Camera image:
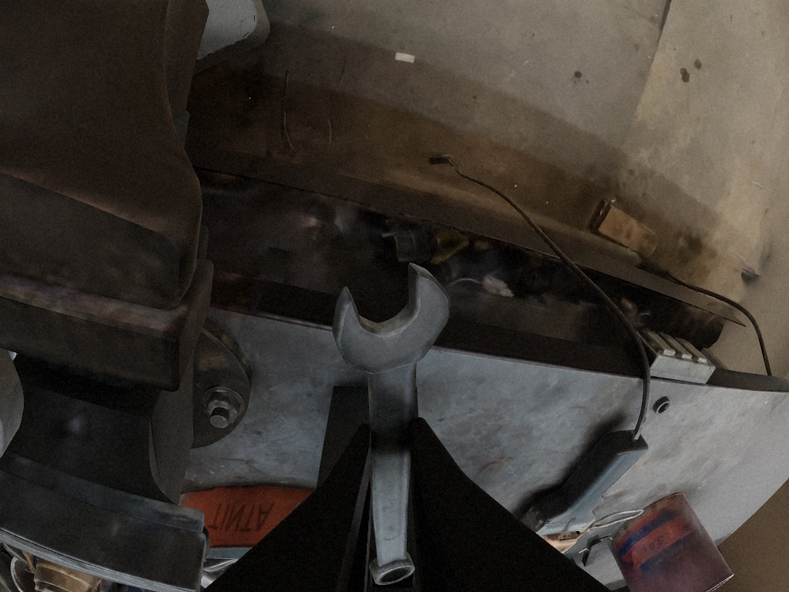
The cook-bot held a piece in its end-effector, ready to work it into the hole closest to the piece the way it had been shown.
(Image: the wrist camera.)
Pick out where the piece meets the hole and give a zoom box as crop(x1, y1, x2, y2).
crop(340, 482, 450, 592)
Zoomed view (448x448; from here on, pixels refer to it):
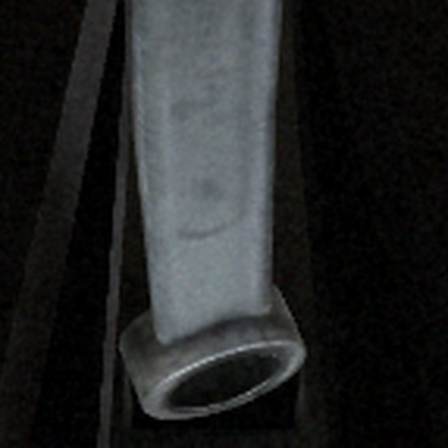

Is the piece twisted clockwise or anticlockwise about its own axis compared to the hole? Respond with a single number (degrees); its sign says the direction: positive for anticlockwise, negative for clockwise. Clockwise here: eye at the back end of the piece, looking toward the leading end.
21

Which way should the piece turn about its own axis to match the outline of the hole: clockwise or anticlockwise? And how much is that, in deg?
21° clockwise

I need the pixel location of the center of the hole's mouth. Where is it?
(214, 388)

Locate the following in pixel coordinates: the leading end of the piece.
(211, 379)

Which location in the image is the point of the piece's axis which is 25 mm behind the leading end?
(213, 298)

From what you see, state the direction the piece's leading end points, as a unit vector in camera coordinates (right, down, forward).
[-0.01, 0.87, 0.50]

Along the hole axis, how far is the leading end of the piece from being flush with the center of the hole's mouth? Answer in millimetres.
3.5 mm

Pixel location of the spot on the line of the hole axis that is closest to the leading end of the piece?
(214, 379)

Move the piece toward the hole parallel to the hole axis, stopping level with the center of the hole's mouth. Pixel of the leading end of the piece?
(211, 389)
